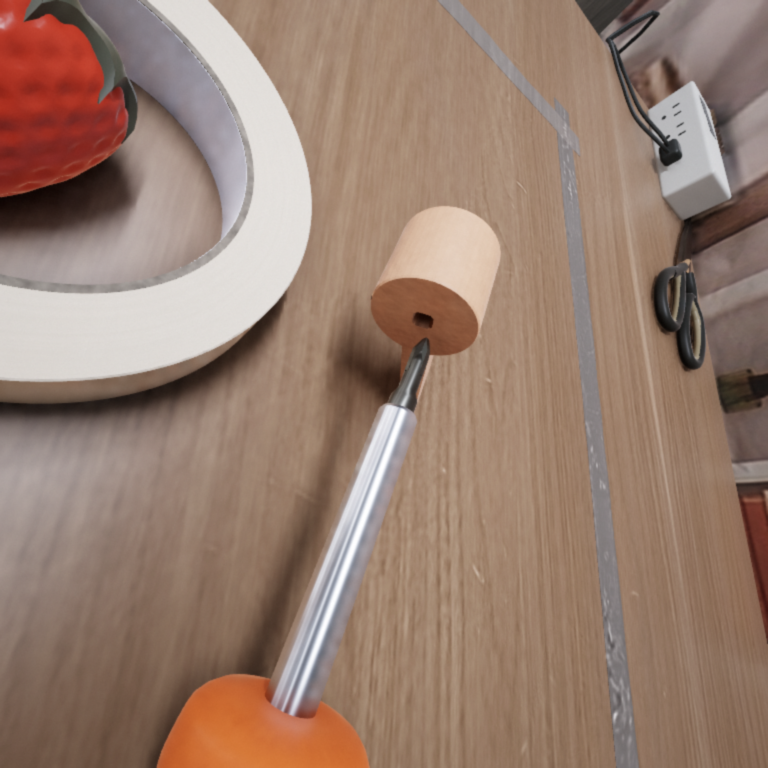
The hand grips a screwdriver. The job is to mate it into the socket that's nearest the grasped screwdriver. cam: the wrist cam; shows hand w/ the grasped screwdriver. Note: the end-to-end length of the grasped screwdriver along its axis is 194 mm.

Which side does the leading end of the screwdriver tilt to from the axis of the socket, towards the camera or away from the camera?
Towards
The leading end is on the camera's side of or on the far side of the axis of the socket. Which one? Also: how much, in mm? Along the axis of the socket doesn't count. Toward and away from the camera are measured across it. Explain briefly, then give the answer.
Leading end at (426, 339), socket at (422, 320)
Gap along the axis ≈ 7.1 mm
Pushed straight in, it lands at (434, 316)
Its miss has a component of 8.5 px towards the camera
Scale that way ≈ 2.7 px/mm
Offset = 8.5 / 2.7 = 3.1 mm
=> Camera's side, 3.1 mm
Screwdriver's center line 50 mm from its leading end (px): (340, 566)
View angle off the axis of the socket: 51 deg
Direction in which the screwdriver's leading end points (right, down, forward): [0.35, -0.84, 0.41]
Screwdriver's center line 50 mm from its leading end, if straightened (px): (342, 566)
